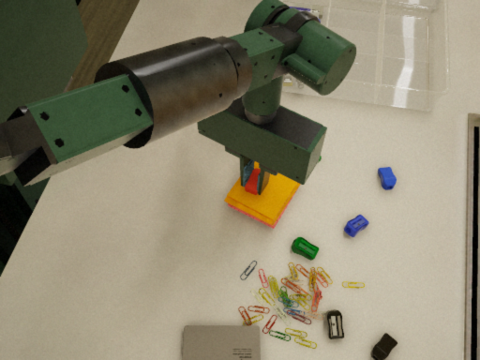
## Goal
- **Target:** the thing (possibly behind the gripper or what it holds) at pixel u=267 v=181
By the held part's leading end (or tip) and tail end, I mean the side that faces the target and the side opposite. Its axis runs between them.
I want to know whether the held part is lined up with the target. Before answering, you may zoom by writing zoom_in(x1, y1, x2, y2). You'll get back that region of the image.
zoom_in(110, 80, 320, 290)
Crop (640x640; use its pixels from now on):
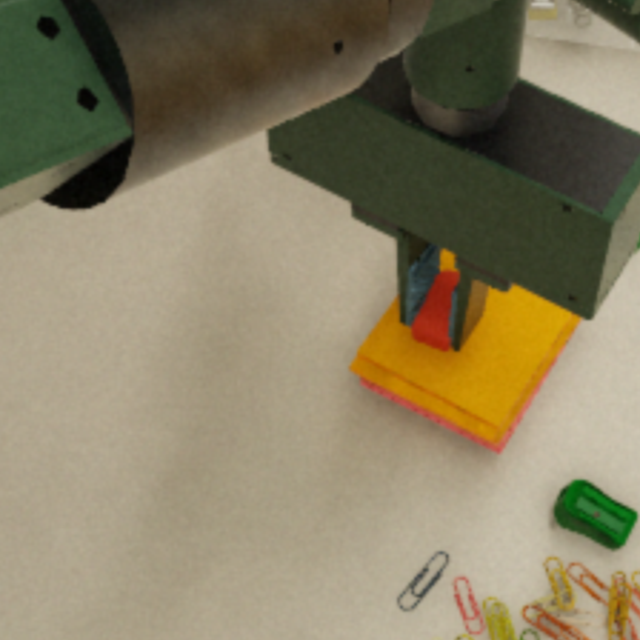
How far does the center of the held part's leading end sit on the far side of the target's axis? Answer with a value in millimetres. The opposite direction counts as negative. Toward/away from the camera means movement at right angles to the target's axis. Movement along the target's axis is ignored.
-7.4
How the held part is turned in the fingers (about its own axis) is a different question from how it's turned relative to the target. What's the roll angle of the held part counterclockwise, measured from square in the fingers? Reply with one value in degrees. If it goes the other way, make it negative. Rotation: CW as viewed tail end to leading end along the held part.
5
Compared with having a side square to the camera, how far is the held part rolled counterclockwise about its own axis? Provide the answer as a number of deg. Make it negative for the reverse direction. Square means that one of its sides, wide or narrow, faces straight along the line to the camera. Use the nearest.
-26
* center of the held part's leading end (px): (444, 316)
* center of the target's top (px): (481, 309)
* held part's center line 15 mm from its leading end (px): (444, 300)
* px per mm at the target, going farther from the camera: 1.8
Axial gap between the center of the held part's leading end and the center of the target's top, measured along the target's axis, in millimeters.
Hard to tell from this far: probably 0 to 55 mm. A closer look would settle it.
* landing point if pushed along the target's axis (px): (444, 320)
